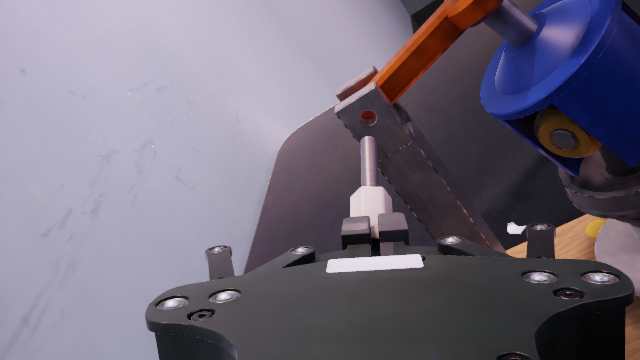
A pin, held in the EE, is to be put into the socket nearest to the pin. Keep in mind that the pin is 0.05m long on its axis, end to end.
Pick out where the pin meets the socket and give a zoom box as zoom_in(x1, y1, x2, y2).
zoom_in(310, 100, 420, 210)
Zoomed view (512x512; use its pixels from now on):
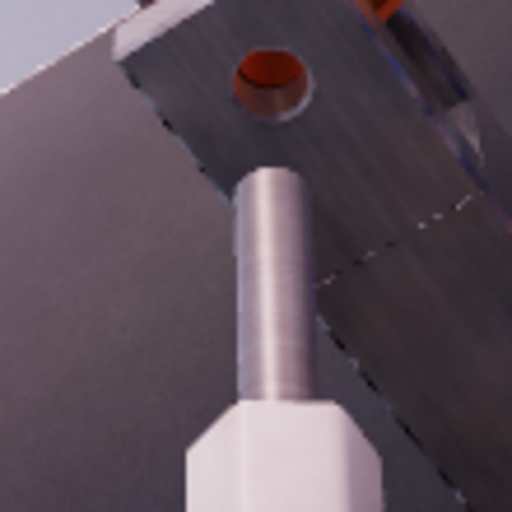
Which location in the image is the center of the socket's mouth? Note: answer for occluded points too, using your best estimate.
[270, 84]
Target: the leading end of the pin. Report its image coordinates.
[272, 186]
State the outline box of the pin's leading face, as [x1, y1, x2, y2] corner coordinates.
[235, 159, 309, 213]
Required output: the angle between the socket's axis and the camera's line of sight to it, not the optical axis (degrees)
27 degrees
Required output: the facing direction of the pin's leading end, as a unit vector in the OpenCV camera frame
[0.04, -0.74, 0.67]
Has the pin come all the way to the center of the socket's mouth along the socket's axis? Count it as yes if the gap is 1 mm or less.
No
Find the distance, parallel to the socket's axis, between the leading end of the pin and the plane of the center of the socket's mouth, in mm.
18.2 mm
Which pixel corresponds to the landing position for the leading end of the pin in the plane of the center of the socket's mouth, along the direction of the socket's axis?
[269, 82]
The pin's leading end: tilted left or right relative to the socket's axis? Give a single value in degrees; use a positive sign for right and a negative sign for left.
0
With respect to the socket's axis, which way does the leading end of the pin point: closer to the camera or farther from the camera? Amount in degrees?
Closer, 14 degrees
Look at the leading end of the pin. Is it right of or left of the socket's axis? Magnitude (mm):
Left, 0.1 mm
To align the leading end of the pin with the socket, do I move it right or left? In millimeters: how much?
Right, 0.1 mm
